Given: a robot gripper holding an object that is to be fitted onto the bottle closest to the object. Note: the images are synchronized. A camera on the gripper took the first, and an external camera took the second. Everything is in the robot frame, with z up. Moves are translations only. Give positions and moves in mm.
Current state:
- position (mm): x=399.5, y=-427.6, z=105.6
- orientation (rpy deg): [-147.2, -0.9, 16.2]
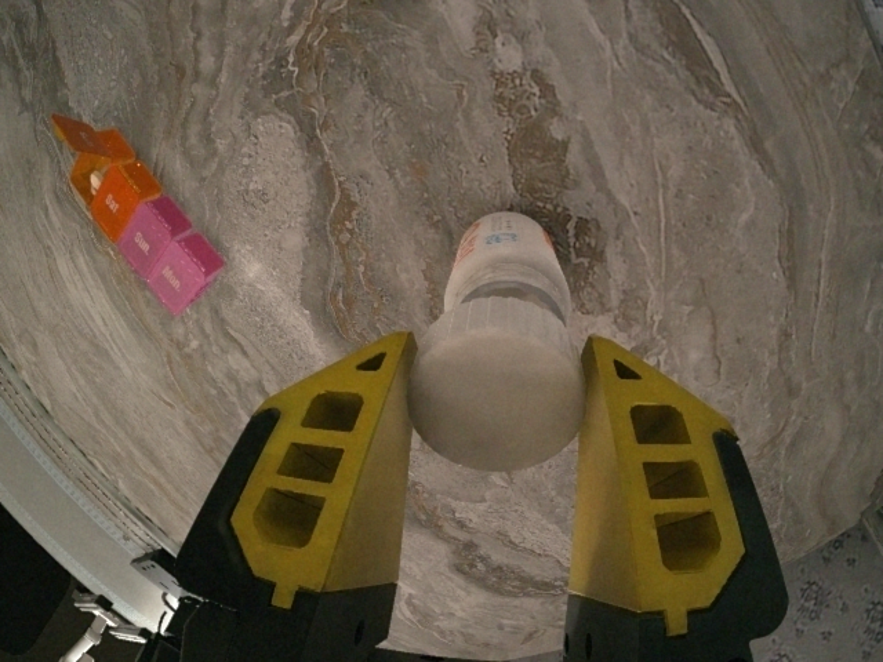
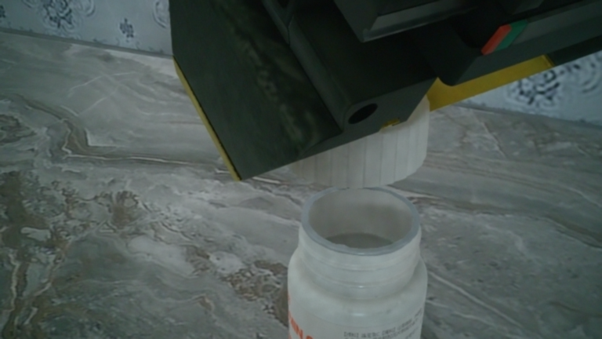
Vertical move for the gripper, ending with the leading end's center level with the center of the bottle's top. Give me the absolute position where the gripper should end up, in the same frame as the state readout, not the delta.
x=399.5, y=-427.6, z=82.3
